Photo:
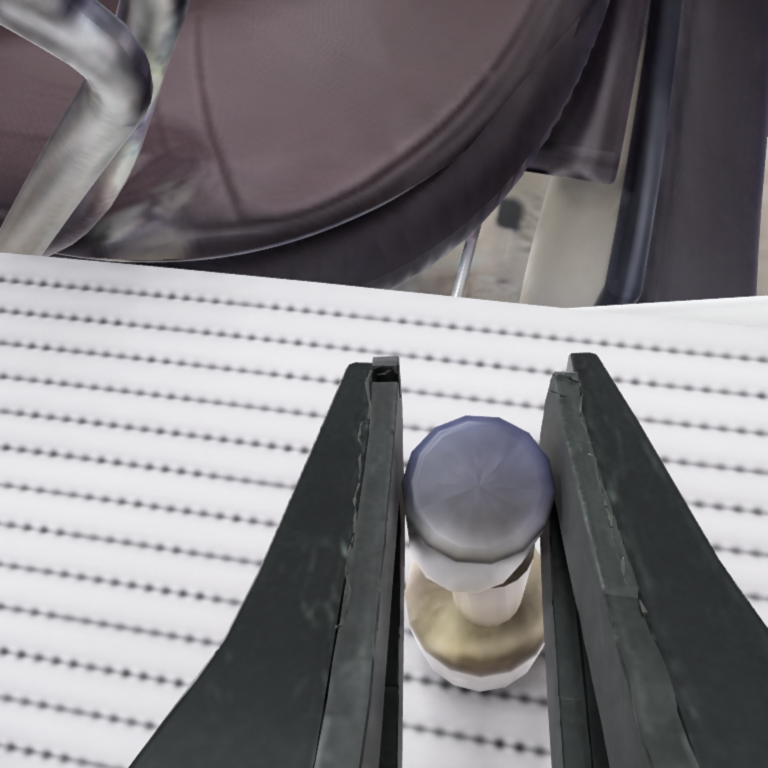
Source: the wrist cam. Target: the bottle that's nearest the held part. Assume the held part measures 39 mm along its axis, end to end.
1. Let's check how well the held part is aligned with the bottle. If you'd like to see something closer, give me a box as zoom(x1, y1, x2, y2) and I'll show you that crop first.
zoom(330, 320, 610, 600)
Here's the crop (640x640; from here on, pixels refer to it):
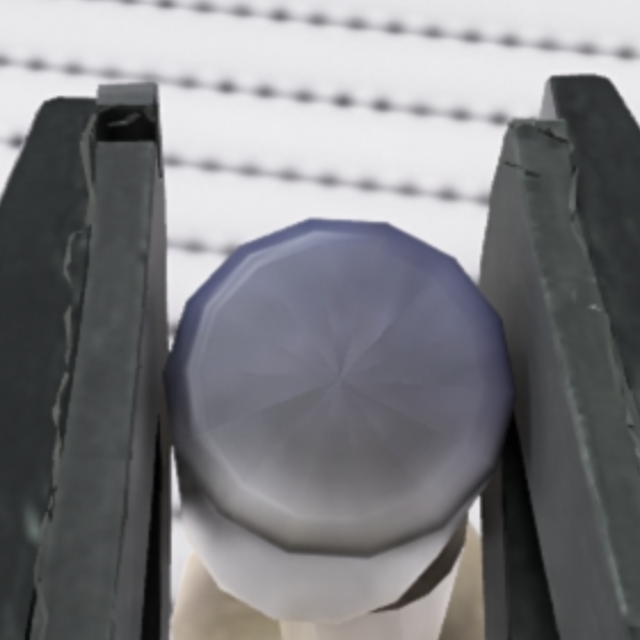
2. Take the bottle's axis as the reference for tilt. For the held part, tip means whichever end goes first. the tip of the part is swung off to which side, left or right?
left
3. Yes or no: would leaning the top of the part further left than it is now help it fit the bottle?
yes
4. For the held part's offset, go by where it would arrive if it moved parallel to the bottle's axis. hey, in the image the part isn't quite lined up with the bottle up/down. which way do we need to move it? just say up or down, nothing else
down
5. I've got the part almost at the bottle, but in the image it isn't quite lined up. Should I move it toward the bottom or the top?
bottom
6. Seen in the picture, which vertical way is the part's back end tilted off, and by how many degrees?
Down, 8°
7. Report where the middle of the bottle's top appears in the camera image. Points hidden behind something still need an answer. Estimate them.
(366, 510)
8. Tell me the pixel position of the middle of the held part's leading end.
(314, 488)
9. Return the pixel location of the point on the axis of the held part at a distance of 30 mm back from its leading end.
(332, 411)
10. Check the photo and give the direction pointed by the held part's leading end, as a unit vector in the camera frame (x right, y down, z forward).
[0.07, 0.28, 0.96]
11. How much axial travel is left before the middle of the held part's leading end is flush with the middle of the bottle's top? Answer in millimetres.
Unclear when looking along the axis: probably 0 to 12 mm. A look from the side would settle it.
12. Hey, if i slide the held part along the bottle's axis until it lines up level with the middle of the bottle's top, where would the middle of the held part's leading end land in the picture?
(314, 497)
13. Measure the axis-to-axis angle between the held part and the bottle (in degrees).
8°
